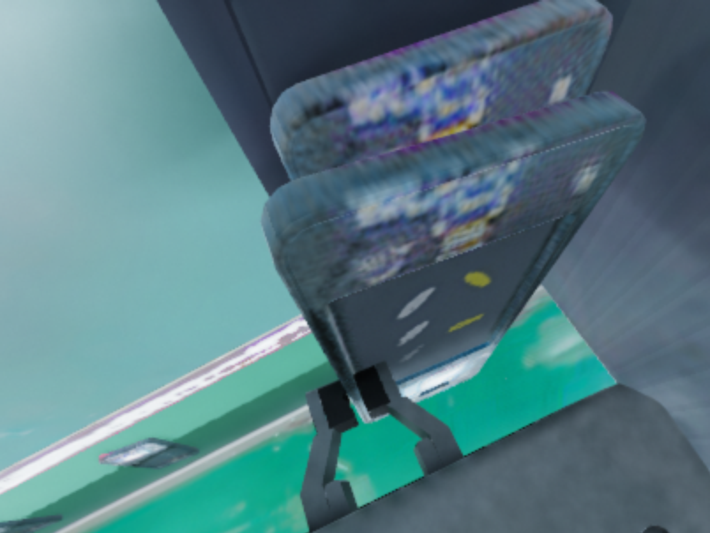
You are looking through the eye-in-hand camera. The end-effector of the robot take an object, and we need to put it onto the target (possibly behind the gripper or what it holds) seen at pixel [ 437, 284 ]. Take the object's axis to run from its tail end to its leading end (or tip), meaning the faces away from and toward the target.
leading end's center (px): (425, 331)
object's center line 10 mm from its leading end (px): (435, 349)
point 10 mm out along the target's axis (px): (447, 300)
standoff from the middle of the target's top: 18.3 mm
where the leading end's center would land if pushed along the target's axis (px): (408, 299)
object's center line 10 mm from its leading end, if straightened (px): (435, 349)
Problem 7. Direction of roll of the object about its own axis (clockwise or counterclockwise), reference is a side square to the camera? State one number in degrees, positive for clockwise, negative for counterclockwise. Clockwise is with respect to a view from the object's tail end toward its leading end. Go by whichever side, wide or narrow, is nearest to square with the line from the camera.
16
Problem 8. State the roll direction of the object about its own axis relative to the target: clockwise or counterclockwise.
clockwise
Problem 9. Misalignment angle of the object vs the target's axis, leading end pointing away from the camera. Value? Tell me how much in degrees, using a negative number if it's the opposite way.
1
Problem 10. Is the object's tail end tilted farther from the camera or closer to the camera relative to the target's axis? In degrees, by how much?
1° closer
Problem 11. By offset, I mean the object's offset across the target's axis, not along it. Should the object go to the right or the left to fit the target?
It should go to the right.
